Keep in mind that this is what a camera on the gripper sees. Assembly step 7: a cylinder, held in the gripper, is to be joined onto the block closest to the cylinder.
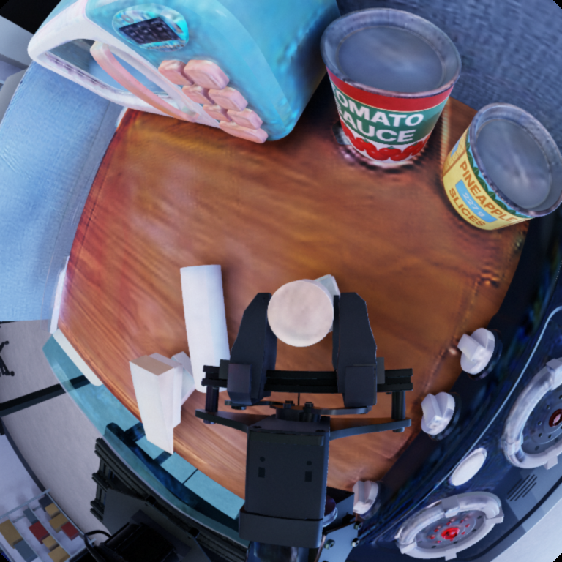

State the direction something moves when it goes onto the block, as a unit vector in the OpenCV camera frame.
[0.28, -0.04, 0.96]

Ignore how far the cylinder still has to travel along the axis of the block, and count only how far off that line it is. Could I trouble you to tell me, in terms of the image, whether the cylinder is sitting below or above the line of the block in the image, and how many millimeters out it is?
Above, 2.6 mm

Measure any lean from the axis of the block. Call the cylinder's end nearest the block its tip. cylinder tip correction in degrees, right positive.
6

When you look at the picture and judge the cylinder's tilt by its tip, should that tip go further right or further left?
The tip should go further right.

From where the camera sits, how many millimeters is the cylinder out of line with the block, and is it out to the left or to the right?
4.2 mm, to the left

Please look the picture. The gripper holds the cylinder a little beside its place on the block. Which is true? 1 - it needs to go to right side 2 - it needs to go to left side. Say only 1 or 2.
1

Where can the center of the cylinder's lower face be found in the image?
(305, 306)

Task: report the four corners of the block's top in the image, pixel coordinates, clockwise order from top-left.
(280, 295), (330, 275), (349, 325), (298, 342)

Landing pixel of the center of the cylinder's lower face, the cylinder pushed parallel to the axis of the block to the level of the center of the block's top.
(307, 305)

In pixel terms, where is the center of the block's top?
(314, 310)

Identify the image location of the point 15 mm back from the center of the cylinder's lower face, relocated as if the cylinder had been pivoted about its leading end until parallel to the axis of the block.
(300, 310)

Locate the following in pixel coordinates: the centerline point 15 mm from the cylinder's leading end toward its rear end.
(303, 310)

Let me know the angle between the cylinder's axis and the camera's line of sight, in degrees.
9

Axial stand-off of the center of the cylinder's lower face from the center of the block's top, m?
Can't tell exactly from nearly end-on: about 0.0000 to 0.0120 m. A side view would settle it.

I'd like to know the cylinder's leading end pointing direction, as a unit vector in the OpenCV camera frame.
[0.18, -0.03, 0.98]

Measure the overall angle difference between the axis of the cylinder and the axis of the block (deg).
6
